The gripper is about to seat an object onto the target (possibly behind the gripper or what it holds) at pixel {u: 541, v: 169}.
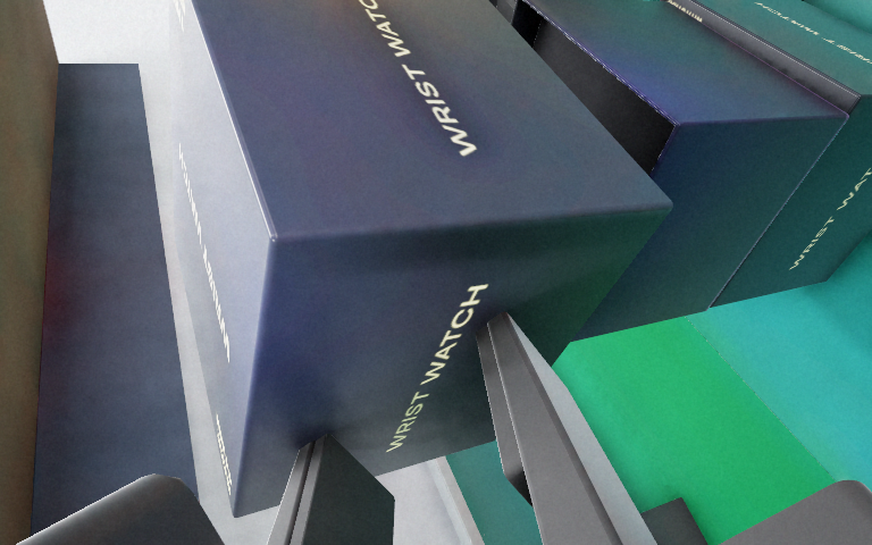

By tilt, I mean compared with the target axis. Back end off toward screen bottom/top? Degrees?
Toward screen top, 2°

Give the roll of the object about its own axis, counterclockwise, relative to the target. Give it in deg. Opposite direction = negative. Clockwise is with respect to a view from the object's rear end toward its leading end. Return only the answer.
-5

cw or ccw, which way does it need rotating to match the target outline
ccw

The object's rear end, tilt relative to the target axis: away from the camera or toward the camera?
toward

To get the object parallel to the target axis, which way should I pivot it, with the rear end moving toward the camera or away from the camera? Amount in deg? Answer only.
4° away

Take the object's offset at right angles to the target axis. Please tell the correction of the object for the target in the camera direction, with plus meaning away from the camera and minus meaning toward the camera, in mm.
+30 mm

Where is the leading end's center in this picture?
(480, 216)

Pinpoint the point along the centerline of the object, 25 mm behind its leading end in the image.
(398, 222)

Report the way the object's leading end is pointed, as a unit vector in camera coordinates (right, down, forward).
[0.87, -0.11, 0.47]

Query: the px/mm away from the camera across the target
1.7

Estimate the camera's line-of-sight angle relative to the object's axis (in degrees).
57

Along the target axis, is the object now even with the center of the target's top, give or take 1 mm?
no

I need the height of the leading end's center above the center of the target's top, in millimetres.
42

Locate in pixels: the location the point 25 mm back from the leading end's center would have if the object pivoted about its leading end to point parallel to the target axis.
(396, 225)

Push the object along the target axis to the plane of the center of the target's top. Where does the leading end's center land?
(600, 202)

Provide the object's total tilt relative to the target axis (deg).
5
